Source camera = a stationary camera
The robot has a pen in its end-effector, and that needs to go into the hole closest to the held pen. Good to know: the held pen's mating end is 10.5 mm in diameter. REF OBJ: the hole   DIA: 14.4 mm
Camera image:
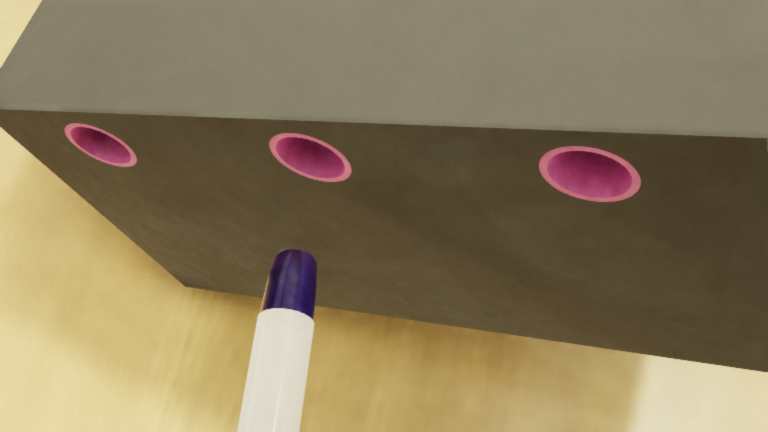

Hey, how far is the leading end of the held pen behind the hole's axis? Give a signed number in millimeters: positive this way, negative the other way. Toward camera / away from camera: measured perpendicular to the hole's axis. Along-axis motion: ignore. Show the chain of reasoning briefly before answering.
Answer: Leading end at (296, 252), hole at (310, 158)
Gap along the axis ≈ 18.6 mm
Pushed straight in, it lands at (328, 172)
Its miss has a component of 5.8 px away from the viewer
Scale that way ≈ 2.27 px/mm
Offset = 5.8 / 2.27 = 2.6 mm
Answer: 2.6
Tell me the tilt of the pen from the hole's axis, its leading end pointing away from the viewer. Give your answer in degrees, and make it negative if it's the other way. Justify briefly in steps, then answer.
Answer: If it were straight, the pen would be seen about 69° from end-on
It's seen about 61° from end-on
Its back end leans 69 - 61 = 8° toward the viewer, so its leading end points away from the viewer
Answer: 8
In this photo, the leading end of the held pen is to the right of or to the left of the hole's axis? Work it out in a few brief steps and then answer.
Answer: Leading end at (296, 252), hole at (310, 158)
Gap along the axis ≈ 18.6 mm
Pushed straight in, it lands at (328, 172)
Its miss has a component of 22.3 px to the right
Scale that way ≈ 5.06 px/mm
Offset = 22.3 / 5.06 = 4.4 mm
Answer: right
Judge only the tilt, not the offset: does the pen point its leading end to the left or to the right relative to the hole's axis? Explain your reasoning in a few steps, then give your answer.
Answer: Leading end at (296, 252)
30 mm back along its center line: (272, 401)
If it were straight, that would be at (239, 400)
The difference has a component of 30.8 px to the right
At about 5.71 px/mm, that's 30.8 / 5.71 = 5.4 mm
Its back end leans asin(5.4 / 30) = 10° that way, so its leading end points to the left
Answer: left
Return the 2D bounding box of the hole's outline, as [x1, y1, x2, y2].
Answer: [275, 137, 344, 178]
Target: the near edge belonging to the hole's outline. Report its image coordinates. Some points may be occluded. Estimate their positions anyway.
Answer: (316, 142)
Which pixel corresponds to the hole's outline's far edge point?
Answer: (304, 173)
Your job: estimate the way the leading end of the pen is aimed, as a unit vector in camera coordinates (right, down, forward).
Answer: [0.09, -0.84, 0.53]
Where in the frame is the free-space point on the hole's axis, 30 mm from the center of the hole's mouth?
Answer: (255, 293)
